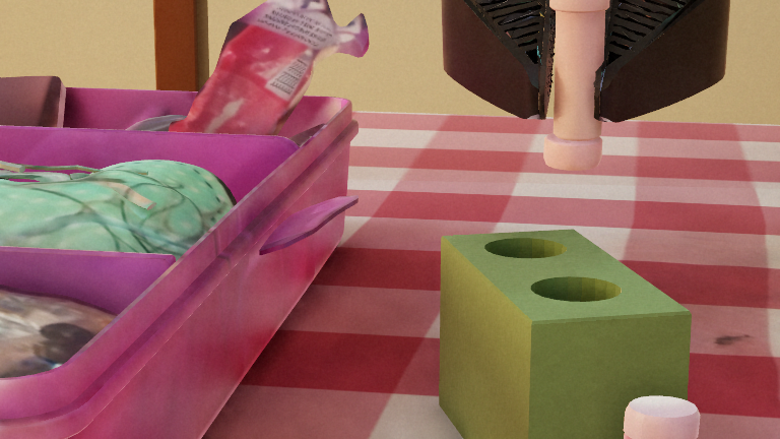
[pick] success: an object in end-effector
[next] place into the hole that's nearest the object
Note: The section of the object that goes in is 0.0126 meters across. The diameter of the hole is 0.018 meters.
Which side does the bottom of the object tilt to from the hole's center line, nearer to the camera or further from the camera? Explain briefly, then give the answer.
If it were straight, the object would be seen about 79° from end-on
It's seen about 75° from end-on
Its back end leans 79 - 75 = 4° nearer to the camera, so its bottom points further from the camera
Answer: further
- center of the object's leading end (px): (572, 163)
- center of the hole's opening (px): (525, 247)
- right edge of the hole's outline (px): (567, 249)
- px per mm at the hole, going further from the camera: 1.1
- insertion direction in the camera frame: [0.00, 0.97, 0.23]
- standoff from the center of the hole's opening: 19.0 mm
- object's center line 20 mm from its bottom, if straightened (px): (575, 72)
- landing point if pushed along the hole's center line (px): (569, 248)
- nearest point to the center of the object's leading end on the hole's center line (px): (527, 163)
